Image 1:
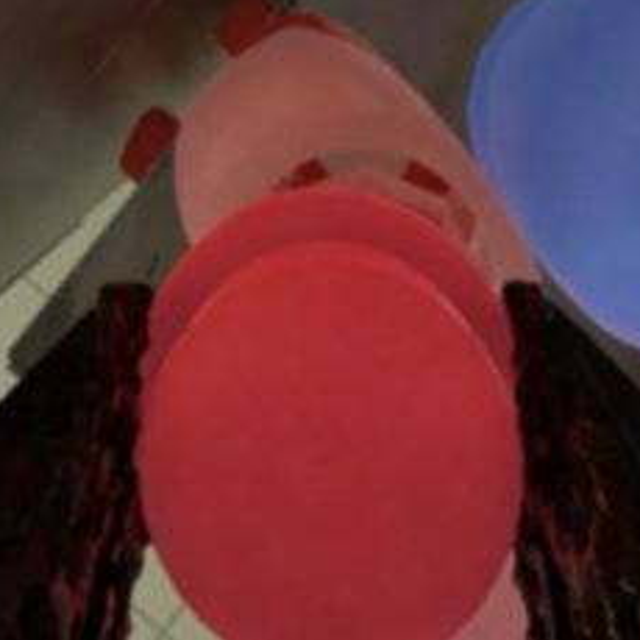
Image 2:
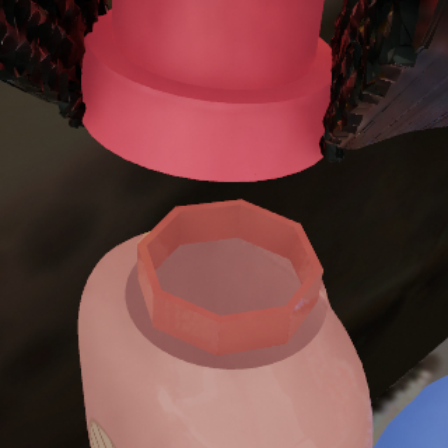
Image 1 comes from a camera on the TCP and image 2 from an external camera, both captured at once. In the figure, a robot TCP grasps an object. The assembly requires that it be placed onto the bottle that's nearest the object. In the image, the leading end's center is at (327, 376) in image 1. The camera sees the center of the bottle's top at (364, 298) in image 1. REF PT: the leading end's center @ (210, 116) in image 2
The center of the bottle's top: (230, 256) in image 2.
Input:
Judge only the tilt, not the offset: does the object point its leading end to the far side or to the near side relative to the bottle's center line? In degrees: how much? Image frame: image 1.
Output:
far side, 7.3 degrees
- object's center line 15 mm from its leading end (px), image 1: (328, 419)
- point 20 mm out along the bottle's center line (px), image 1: (371, 354)
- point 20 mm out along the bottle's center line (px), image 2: (238, 158)
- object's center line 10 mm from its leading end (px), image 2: (215, 51)
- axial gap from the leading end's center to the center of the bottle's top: 26.5 mm
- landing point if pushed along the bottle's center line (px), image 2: (203, 252)
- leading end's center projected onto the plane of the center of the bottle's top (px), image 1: (328, 296)
